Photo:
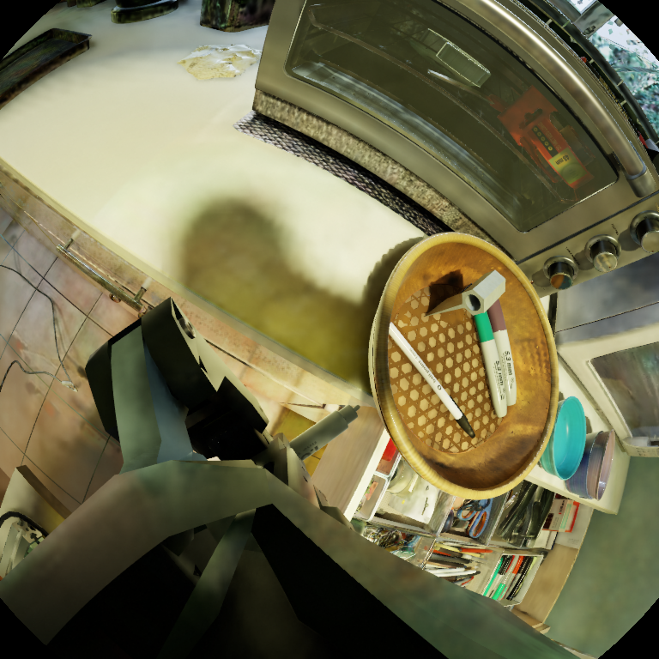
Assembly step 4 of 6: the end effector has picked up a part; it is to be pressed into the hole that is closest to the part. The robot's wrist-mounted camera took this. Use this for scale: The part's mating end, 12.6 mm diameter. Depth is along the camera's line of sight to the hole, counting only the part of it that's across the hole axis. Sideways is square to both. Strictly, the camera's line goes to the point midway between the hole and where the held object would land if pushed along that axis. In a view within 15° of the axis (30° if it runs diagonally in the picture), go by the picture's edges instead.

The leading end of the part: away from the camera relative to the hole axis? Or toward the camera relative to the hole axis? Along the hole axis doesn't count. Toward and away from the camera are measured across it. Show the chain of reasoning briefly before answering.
Leading end at (359, 405), hole at (472, 302)
Gap along the axis ≈ 129.4 mm
Pushed straight in, it lands at (480, 302)
Its miss has a component of 5.7 px toward the camera
Scale that way ≈ 0.92 px/mm
Offset = 5.7 / 0.92 = 6.2 mm
Final answer: toward
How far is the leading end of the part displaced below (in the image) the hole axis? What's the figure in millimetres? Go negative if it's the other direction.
4.2
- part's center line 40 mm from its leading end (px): (300, 447)
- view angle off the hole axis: 42°
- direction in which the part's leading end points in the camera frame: [0.79, -0.45, 0.41]
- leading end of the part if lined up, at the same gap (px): (352, 402)
